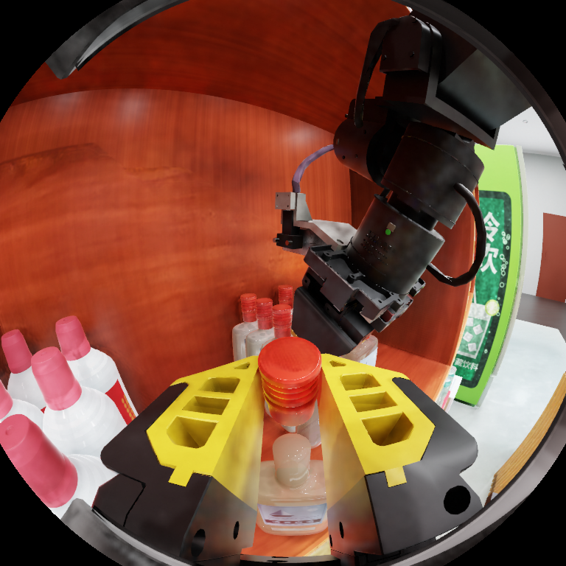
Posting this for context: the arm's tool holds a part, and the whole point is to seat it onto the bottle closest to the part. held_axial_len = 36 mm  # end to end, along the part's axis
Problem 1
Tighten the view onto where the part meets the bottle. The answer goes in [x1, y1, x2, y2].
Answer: [160, 310, 380, 530]
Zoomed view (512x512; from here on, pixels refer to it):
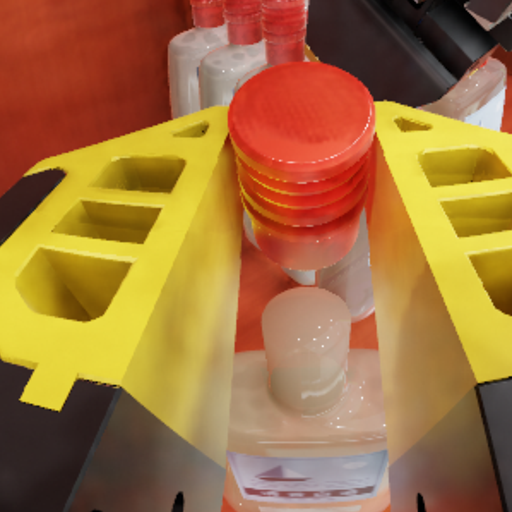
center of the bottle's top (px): (306, 319)
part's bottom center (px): (306, 226)
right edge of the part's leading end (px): (358, 223)
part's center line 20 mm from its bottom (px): (303, 170)
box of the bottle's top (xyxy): [261, 286, 350, 354]
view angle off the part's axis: 29 degrees
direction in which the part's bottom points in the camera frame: [0.05, 0.87, 0.48]
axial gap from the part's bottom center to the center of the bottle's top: 19 mm
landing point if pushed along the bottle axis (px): (307, 283)

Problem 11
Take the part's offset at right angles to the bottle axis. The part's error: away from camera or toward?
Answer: Away from the camera.

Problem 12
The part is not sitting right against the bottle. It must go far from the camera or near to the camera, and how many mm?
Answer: Near to the camera, by 10 mm.

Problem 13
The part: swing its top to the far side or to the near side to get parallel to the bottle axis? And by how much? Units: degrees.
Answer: 15 degrees to the far side

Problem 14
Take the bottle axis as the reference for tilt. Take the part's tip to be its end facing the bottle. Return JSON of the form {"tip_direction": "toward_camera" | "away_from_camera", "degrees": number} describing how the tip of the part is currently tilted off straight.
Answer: {"tip_direction": "away_from_camera", "degrees": 15}
